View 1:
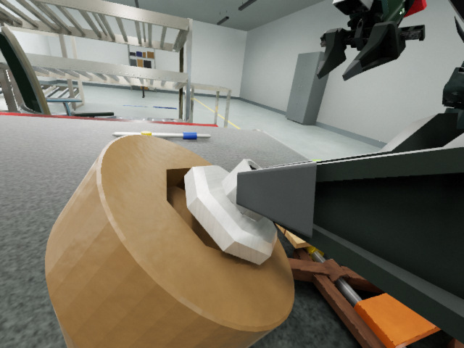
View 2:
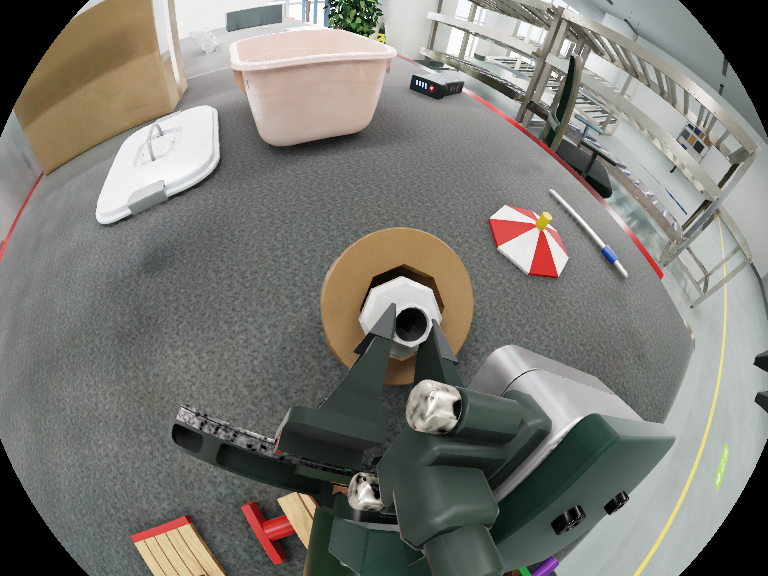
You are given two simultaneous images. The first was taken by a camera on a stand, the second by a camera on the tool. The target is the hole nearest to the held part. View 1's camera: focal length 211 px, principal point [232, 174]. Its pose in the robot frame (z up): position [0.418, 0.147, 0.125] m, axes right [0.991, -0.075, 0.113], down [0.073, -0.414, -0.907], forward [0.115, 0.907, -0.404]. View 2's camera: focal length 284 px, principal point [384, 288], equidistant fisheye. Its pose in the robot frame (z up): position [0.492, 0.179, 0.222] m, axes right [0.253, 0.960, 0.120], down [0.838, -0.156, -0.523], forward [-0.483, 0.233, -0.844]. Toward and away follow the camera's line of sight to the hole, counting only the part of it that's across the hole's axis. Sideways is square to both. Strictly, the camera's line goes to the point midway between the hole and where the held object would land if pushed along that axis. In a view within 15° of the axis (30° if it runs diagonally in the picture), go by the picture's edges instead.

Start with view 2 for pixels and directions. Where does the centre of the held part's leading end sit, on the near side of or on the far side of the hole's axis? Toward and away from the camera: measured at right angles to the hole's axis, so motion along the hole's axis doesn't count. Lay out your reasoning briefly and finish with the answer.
View 2: leading end at [399, 318], hole at [404, 308]
View 1: leading end at [227, 213], hole at [214, 207]
Let g be the gap along the axis, d the offset away from view 2's camera, and s the offset downward in view 2
s ≈ 6.2 mm
In view 2 it looks -0.5 mm out along the axis: 0.33 g + 0.94 d - 0.05 s = -0.5
In view 1 it looks 2.0 mm out along the axis: 0.9 g + 0.42 d - 0.07 s = 2.0
Solving: g = 3.3 mm, d = -1.4 mm
Answer: Near side

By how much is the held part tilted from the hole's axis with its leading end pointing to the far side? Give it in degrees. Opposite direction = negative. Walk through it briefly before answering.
If it were straight, the held part would be seen about 19° from end-on
It's seen about 19° from end-on
Its tail end leans 19 - 19 = 0°
Answer: 0

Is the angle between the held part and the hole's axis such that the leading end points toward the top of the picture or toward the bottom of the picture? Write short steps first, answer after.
Leading end at [399, 318]
20 mm back along its center line: [410, 324]
If it were straight, that would be at [410, 323]
The difference has a component of 1.2 px toward the bottom of the picture
At about 1.89 px/mm, that's 1.2 / 1.89 = 0.6 mm
Its tail end leans asin(0.6 / 20) = 2° that way, so its leading end points toward the top of the picture
Answer: Up
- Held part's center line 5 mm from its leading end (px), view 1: [235, 205]
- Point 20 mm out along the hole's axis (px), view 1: [244, 176]
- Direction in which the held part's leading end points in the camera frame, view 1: [-0.67, 0.68, 0.28]
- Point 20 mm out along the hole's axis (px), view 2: [415, 312]
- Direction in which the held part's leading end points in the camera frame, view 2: [-0.22, -0.07, 0.97]
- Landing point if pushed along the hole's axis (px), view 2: [398, 317]
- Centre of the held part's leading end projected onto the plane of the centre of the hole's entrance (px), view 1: [222, 218]
